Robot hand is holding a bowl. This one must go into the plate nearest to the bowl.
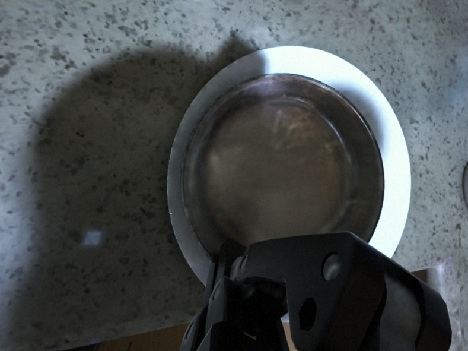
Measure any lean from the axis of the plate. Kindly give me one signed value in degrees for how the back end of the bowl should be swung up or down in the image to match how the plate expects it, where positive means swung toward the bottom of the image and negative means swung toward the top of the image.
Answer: +3°
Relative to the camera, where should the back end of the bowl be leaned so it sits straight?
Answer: Away from the camera
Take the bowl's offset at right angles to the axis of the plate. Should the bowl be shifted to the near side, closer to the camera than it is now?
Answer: No
